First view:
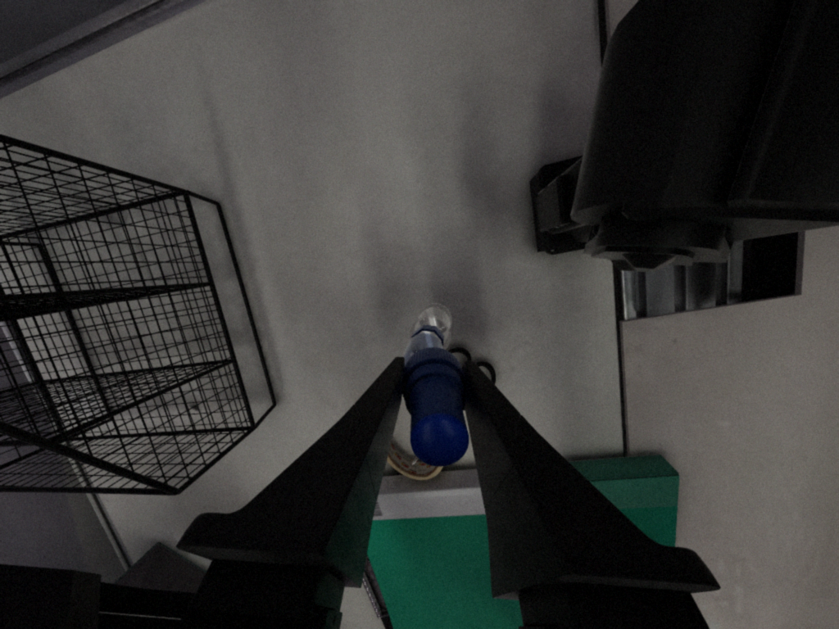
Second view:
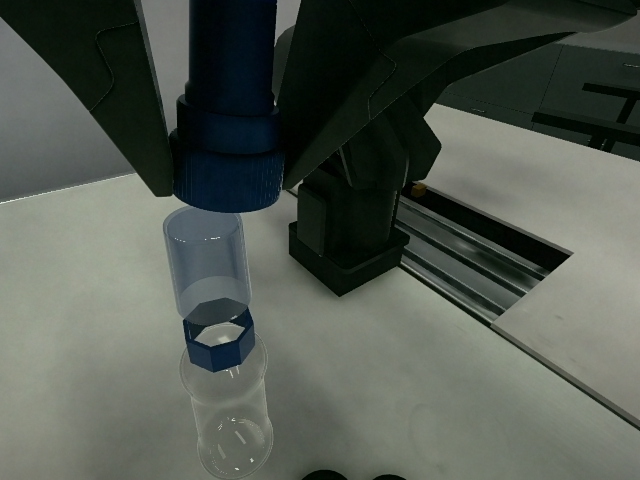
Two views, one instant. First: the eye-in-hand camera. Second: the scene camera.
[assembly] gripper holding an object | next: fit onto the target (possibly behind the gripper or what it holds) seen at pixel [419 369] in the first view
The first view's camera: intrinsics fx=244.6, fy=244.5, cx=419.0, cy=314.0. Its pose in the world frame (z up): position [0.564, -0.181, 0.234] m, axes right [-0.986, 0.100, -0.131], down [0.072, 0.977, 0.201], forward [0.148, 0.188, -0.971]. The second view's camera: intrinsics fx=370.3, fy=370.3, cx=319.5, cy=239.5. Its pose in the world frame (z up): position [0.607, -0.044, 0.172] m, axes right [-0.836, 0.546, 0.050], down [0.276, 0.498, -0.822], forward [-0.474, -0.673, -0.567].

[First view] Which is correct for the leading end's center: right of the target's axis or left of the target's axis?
Right
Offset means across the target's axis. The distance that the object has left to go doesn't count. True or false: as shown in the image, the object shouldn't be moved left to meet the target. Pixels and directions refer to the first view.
False
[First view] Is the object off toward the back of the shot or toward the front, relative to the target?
Toward the front
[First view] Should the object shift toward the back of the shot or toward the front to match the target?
Toward the back
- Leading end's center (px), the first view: (432, 375)
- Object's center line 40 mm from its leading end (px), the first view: (438, 431)
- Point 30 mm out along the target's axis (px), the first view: (408, 401)
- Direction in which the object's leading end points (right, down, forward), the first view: [0.01, -0.20, 0.98]
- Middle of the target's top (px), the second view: (202, 220)
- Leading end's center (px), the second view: (227, 188)
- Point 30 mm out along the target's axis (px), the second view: (185, 103)
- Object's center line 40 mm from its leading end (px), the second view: (233, 14)
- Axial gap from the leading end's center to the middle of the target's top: 7.4 mm
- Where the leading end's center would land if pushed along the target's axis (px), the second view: (229, 212)
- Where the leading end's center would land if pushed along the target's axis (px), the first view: (434, 368)
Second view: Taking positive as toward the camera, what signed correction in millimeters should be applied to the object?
+2.3 mm
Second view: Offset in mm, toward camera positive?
-2.3 mm
